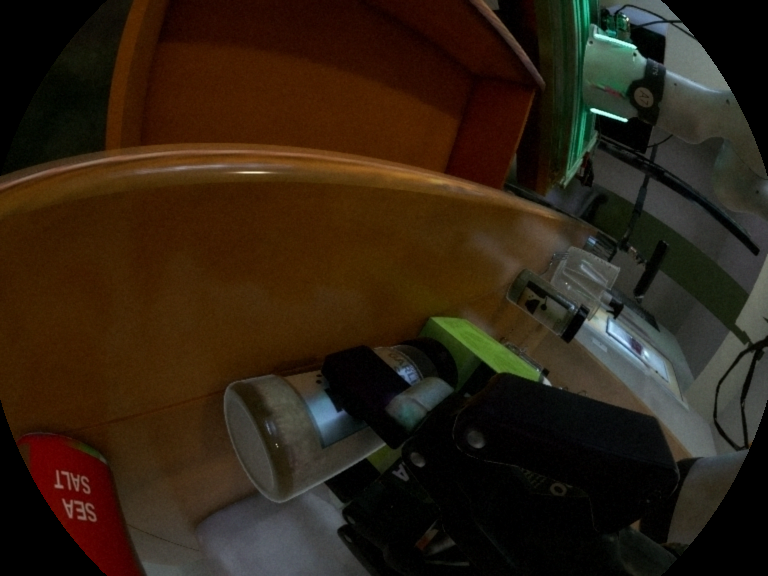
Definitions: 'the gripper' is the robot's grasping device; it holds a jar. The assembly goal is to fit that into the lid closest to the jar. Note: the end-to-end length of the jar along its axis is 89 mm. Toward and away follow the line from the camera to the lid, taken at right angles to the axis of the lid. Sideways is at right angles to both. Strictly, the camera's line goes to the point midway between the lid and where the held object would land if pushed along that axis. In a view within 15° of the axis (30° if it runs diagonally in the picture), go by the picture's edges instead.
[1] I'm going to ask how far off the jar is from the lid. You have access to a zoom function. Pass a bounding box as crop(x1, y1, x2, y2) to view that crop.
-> crop(200, 176, 600, 576)
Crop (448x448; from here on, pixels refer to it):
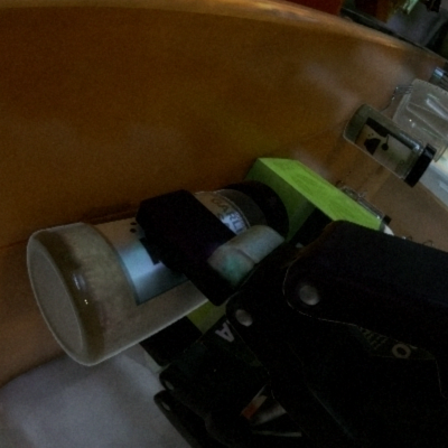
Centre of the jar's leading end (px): (232, 229)
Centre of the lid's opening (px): (241, 224)
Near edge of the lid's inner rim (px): (270, 210)
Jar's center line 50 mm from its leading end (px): (151, 266)
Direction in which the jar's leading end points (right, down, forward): [0.63, -0.02, 0.77]
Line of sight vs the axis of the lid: 43°

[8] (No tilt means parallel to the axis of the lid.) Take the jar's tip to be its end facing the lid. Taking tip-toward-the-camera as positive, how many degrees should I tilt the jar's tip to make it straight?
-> 6 degrees

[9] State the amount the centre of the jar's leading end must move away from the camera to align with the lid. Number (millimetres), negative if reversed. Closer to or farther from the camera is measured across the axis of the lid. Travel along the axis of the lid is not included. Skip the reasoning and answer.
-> 9.0

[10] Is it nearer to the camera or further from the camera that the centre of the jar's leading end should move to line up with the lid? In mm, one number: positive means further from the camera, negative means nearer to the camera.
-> 9.0
